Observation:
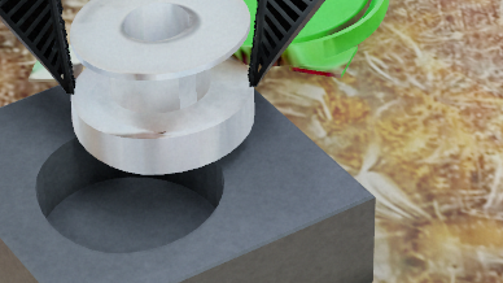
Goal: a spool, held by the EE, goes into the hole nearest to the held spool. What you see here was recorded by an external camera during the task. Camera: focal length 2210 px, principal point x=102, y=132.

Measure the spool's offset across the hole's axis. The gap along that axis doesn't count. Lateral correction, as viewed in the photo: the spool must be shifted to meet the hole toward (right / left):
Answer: Left
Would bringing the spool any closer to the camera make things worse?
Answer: No
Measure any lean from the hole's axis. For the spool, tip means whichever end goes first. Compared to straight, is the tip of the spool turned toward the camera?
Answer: Yes
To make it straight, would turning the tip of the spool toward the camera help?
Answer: No
